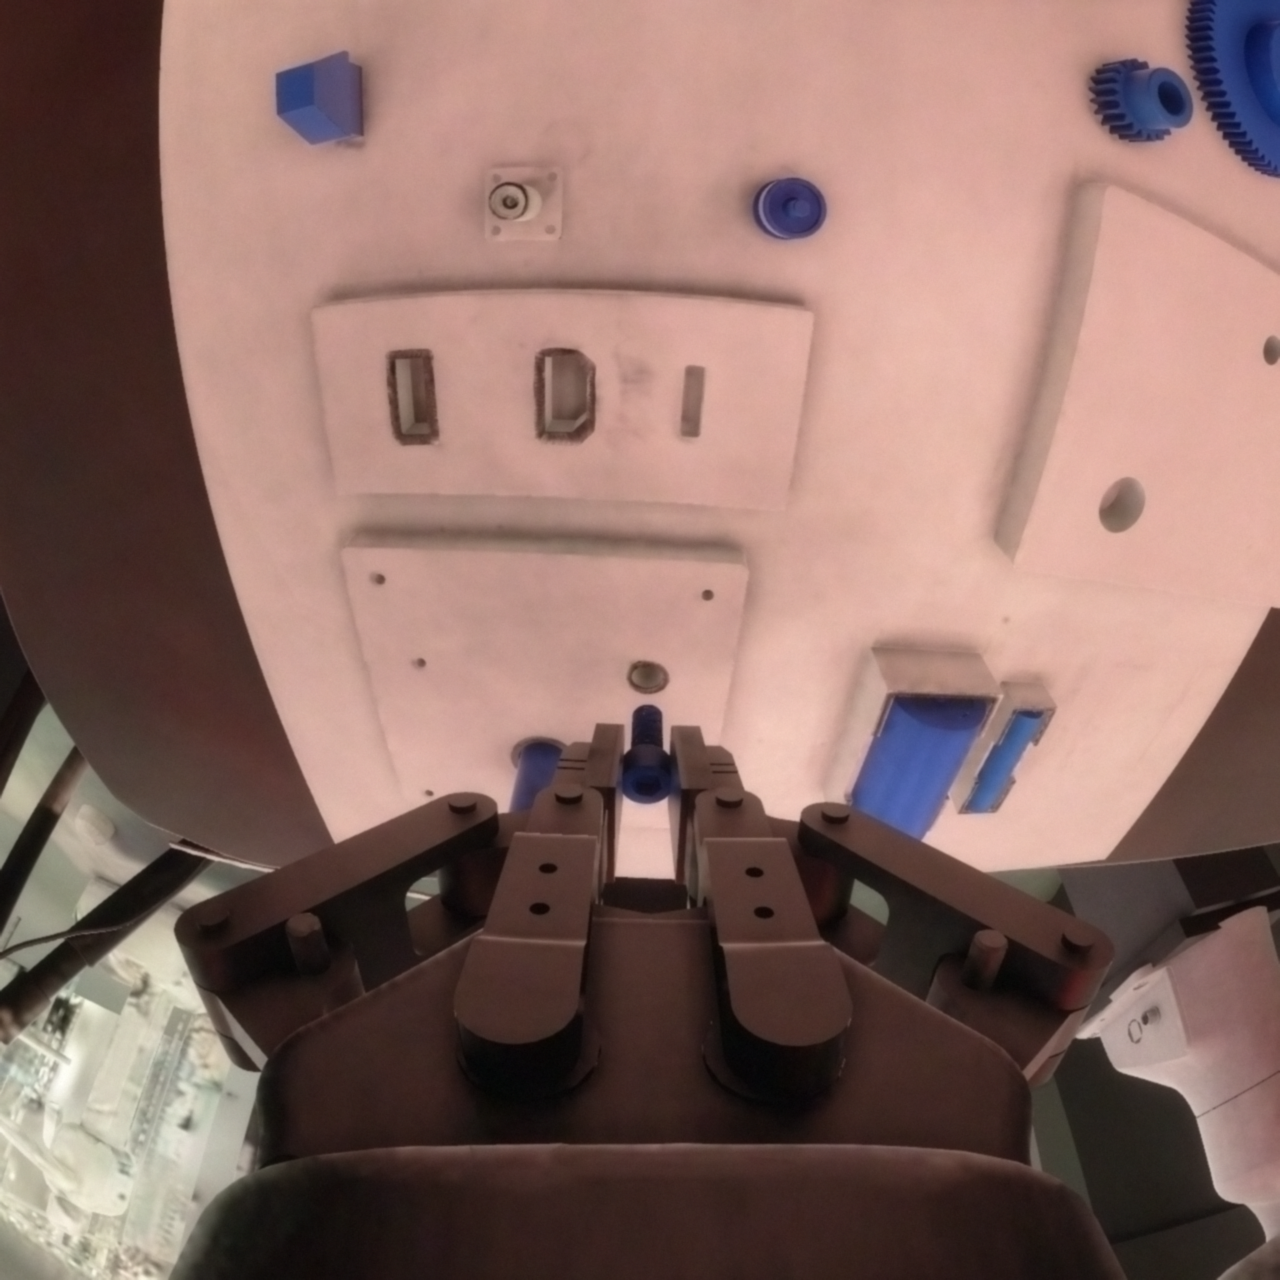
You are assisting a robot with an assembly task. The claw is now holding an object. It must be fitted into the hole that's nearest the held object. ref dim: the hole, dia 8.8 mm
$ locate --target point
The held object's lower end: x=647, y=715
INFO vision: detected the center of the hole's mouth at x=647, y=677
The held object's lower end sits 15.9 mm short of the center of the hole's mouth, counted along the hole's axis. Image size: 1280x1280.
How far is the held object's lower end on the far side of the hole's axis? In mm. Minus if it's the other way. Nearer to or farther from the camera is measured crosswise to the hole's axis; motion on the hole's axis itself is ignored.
+0.1

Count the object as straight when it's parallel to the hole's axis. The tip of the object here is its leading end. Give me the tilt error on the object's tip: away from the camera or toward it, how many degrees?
Away from the camera, 7°

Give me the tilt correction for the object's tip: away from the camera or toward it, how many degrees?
Toward the camera, 7°
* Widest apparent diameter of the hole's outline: 30 px
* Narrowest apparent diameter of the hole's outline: 24 px
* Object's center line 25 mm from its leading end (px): x=646, y=777
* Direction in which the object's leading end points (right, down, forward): [0.02, -0.49, 0.87]
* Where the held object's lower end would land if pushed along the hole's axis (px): x=648, y=678
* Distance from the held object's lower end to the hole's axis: 0.4 mm
